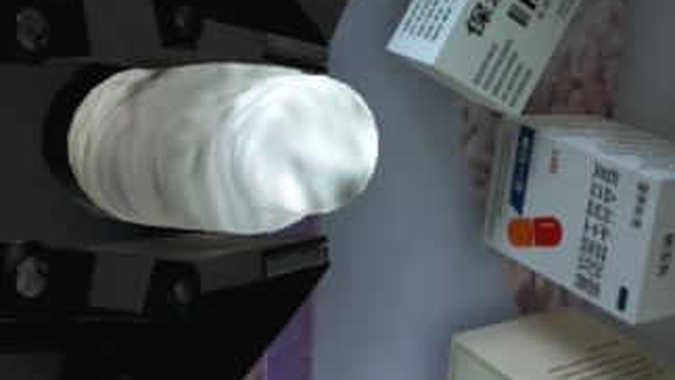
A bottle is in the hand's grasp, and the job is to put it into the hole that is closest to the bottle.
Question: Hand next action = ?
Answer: Swing the bottle's tail end 13.8° left and 11.9° down in the image, pivoting on its leading end. Then slide it straight in.
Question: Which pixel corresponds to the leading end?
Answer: x=150, y=145
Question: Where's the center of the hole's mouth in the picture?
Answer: x=151, y=136
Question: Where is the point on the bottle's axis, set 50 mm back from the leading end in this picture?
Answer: x=304, y=144
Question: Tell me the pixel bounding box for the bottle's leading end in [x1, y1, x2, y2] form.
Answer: [64, 69, 225, 222]
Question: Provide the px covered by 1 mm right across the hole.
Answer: 5.8
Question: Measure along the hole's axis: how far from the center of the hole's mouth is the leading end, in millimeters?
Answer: 6 mm
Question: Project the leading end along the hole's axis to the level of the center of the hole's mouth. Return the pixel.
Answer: x=142, y=138
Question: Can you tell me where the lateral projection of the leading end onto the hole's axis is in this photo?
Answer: x=159, y=143
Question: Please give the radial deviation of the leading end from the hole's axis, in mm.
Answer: 2 mm
